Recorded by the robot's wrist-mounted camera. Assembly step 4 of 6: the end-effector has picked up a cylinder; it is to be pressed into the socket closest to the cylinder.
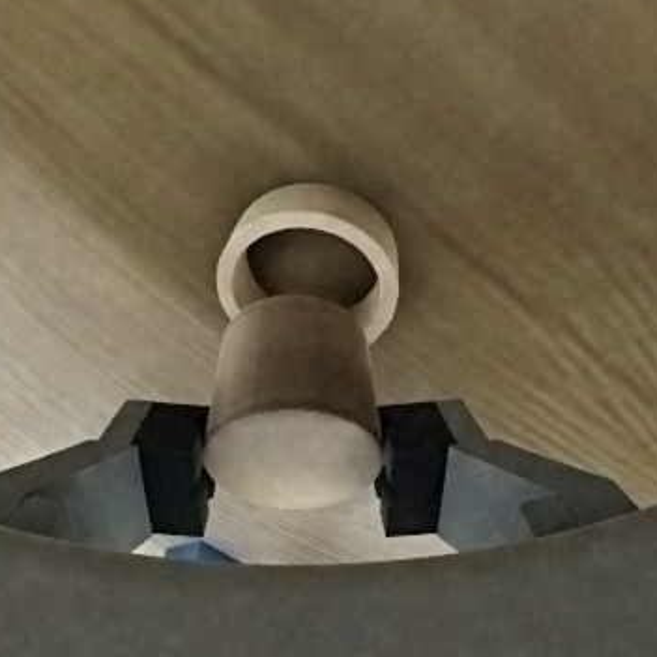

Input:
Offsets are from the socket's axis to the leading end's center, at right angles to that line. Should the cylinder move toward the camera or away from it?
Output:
toward

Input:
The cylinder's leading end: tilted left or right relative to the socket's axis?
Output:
left

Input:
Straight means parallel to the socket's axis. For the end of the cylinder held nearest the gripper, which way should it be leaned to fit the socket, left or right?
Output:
left

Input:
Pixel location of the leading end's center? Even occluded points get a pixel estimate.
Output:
(294, 349)

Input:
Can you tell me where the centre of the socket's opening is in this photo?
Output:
(305, 294)

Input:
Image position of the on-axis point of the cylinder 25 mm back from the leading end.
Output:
(293, 448)

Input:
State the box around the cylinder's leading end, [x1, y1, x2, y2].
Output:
[222, 292, 367, 397]

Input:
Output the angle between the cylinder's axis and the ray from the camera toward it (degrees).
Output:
42 degrees

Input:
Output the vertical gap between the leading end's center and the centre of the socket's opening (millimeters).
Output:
13.8 mm

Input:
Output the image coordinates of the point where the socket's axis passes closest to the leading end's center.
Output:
(296, 334)

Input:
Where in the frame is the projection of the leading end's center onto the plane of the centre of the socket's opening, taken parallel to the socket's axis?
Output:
(304, 309)

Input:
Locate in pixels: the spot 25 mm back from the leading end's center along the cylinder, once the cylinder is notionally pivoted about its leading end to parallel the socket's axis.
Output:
(272, 446)
